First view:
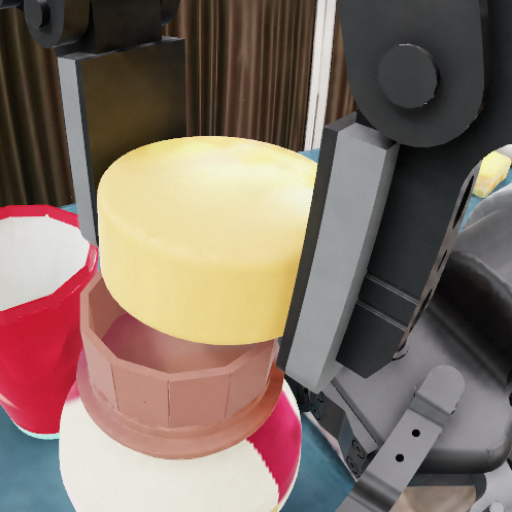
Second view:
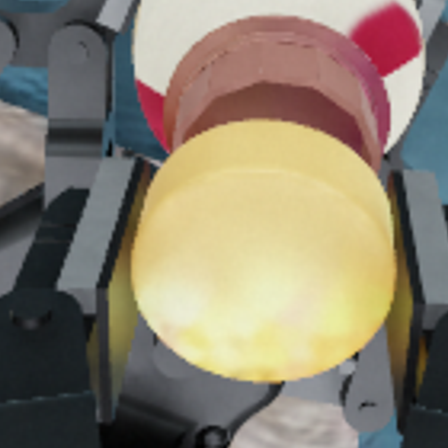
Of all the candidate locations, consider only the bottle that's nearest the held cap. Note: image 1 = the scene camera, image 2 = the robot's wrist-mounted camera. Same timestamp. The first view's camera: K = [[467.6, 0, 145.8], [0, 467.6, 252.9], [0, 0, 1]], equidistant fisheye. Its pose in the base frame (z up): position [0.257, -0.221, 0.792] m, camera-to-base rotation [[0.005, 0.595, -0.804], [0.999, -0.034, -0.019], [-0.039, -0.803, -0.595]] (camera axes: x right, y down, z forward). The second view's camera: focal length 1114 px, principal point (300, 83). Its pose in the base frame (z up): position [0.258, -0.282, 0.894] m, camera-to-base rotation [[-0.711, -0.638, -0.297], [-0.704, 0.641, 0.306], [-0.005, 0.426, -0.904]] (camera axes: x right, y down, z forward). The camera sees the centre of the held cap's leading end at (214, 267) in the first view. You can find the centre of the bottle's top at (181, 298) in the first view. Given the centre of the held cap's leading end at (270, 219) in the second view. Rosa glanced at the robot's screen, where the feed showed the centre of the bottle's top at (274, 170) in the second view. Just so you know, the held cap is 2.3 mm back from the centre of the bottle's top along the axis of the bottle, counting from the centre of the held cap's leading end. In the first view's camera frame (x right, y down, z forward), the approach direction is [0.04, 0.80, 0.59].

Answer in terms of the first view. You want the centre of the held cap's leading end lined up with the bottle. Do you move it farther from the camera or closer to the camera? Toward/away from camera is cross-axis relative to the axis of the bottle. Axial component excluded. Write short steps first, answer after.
The first view: leading end at (214, 267), bottle at (181, 298)
The second view: leading end at (270, 219), bottle at (274, 170)
Let g be the gap along the axis, d the offset away from the first view's camera, and s the offset to the right in the first view
s ≈ 5.3 mm
In the first view it looks 5.2 mm out along the axis: 0.74 g + 0.67 d - 0.03 s = 5.2
In the second view it looks -0.3 mm across the axis (right is positive): 0.67 d - 0.75 s = -0.3
Solving: g = 2.3 mm, d = 5.5 mm
Answer: closer

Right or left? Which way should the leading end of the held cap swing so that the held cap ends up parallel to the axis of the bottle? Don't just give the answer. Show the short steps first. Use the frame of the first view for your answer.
Leading end at (214, 267)
10 mm back along its center line: (220, 215)
If it were straight, that would be at (217, 216)
The difference has a component of 2.3 px right
At about 6.47 px/mm, that's 2.3 / 6.47 = 0.4 mm
Its rear end leans asin(0.4 / 10) = 2° that way, so its leading end points left
Answer: right

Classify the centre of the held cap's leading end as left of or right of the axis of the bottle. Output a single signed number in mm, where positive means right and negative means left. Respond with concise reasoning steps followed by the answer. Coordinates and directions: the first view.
Leading end at (214, 267), bottle at (181, 298)
Gap along the axis ≈ 2.3 mm
Pushed straight on, it lands at (214, 278)
Its miss has a component of 31.8 px right
Scale that way ≈ 6.06 px/mm
Offset = 31.8 / 6.06 = 5.2 mm
Answer: 5.2

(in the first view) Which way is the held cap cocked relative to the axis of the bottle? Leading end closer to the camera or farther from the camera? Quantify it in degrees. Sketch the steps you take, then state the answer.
If it were straight, the held cap would be seen about 52° from end-on
It's seen about 54° from end-on
Its rear end leans 54 - 52 = 2° farther from the camera, so its leading end points closer to the camera
Answer: closer, 2 deg
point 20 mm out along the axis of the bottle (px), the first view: (182, 188)
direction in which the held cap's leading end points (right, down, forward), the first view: [0.00, 0.82, 0.57]
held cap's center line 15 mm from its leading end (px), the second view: (266, 278)
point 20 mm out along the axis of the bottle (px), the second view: (270, 241)
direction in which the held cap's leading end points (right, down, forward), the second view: [0.01, -0.47, 0.88]
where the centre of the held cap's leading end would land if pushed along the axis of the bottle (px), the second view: (270, 211)
